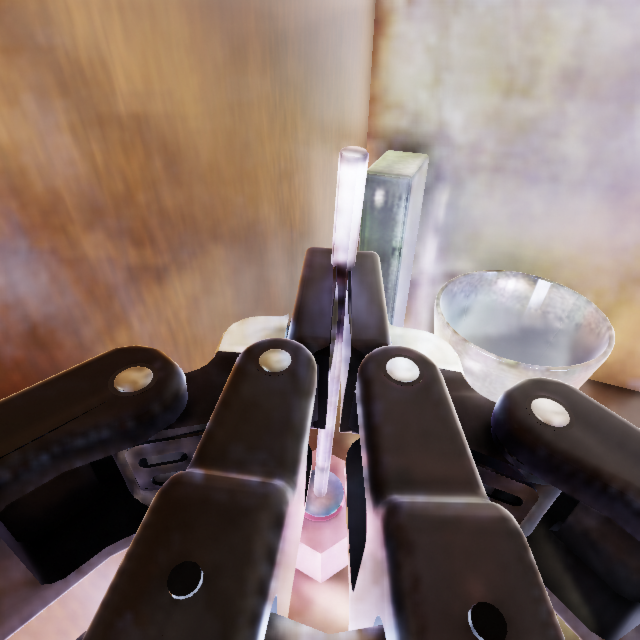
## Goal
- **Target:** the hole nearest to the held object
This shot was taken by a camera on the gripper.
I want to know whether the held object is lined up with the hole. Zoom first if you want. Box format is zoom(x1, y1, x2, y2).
zoom(220, 360, 430, 570)
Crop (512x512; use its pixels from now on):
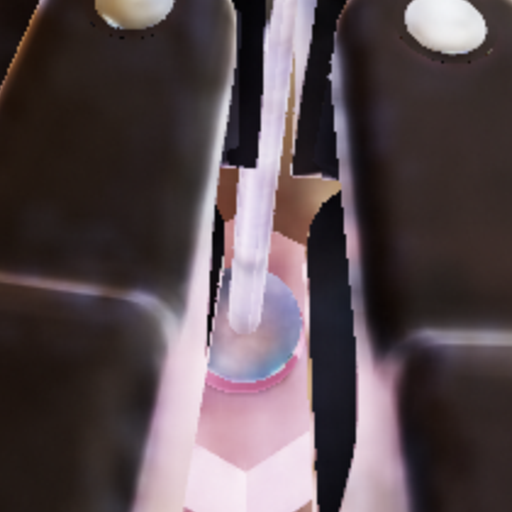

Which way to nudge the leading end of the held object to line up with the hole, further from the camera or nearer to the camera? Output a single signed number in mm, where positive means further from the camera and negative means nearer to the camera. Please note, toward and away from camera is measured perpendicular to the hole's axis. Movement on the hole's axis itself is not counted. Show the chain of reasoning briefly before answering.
Leading end at [243, 324], hole at [242, 330]
Gap along the axis ≈ 2.1 mm
Pushed straight in, it lands at [243, 331]
Its miss has a component of 0.8 px nearer to the camera
Scale that way ≈ 5.74 px/mm
Offset = 0.8 / 5.74 = 0.1 mm
Answer: +0.1

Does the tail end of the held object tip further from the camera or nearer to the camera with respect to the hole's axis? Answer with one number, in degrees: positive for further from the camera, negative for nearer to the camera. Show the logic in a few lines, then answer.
If it were straight, the held object would be seen about 29° from end-on
It's seen about 24° from end-on
Its tail end leans 29 - 24 = 5° nearer to the camera, so its leading end points further from the camera
Answer: -5

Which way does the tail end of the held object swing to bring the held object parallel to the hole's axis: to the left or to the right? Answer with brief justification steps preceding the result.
Leading end at [243, 324]
50 mm back along its center line: [260, 156]
If it were straight, that would be at [241, 127]
The difference has a component of 18.4 px to the right
At about 7.55 px/mm, that's 18.4 / 7.55 = 2.4 mm
Its tail end leans asin(2.4 / 50) = 3° that way, so its leading end points to the left
Answer: left

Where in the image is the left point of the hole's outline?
[179, 331]

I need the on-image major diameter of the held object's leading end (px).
116 px

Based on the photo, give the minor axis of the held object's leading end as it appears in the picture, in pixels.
113 px

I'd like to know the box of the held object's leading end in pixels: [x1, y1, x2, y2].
[186, 269, 301, 384]

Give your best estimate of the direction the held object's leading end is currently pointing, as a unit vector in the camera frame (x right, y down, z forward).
[-0.04, 0.73, 0.68]

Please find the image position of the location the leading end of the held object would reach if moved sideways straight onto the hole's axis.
[242, 323]
